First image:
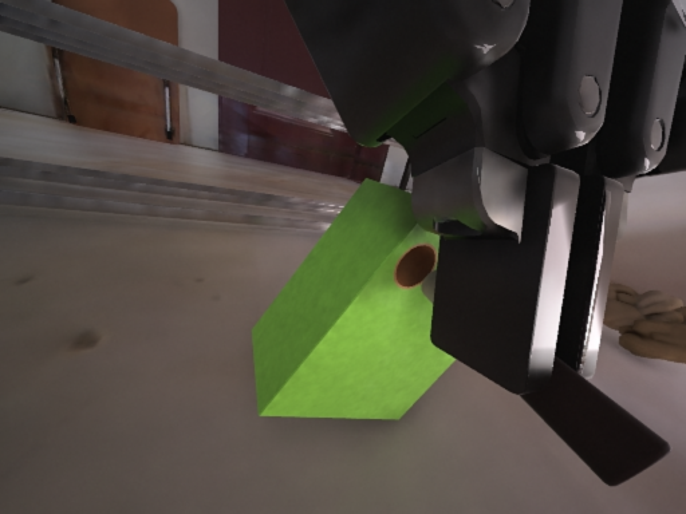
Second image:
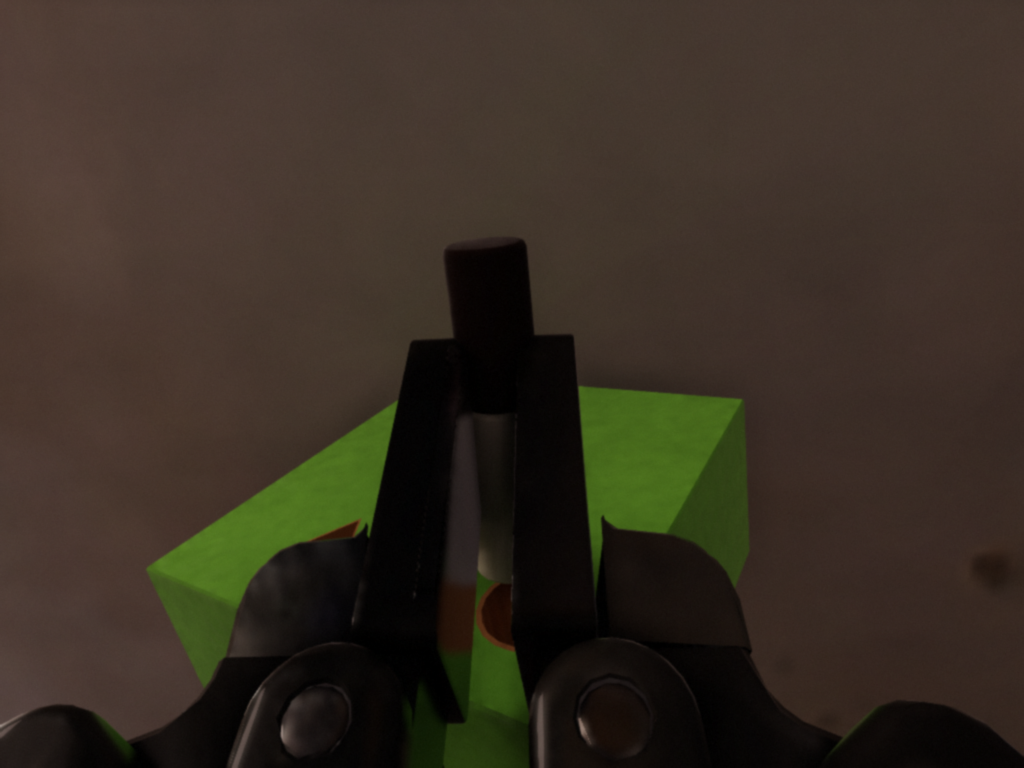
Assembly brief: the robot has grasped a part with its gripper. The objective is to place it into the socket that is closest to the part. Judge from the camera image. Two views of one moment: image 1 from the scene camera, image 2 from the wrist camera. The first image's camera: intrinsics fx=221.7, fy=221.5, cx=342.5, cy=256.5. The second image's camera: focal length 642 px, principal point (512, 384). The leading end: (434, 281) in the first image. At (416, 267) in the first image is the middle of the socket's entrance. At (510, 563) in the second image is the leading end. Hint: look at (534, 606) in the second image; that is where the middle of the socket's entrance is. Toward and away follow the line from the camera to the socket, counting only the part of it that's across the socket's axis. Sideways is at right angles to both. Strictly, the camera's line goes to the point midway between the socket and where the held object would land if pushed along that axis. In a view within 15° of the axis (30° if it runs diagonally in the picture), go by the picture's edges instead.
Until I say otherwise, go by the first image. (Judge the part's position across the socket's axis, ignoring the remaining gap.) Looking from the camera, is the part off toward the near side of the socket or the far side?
Far side
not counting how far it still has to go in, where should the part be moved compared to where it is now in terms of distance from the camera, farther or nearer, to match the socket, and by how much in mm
nearer, 2.7 mm
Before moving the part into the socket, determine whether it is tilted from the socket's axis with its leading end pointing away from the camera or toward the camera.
away
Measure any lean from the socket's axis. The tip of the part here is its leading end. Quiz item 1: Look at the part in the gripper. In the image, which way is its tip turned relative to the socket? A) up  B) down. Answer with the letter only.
A
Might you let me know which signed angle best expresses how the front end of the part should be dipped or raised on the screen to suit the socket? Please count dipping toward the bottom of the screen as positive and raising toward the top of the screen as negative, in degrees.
+5.2°
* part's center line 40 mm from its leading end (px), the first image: (596, 431)
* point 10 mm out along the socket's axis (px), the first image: (439, 284)
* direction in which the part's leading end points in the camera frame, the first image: [-0.27, -0.48, 0.84]
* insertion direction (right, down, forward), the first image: [-0.39, -0.45, 0.81]
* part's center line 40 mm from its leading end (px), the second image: (494, 282)
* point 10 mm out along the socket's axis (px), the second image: (522, 549)
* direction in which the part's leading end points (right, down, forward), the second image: [0.05, 0.93, 0.36]
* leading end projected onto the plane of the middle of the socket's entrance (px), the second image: (518, 600)
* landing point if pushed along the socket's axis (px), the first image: (419, 270)
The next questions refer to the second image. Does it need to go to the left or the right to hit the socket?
right
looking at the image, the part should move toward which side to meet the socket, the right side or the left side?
the right side
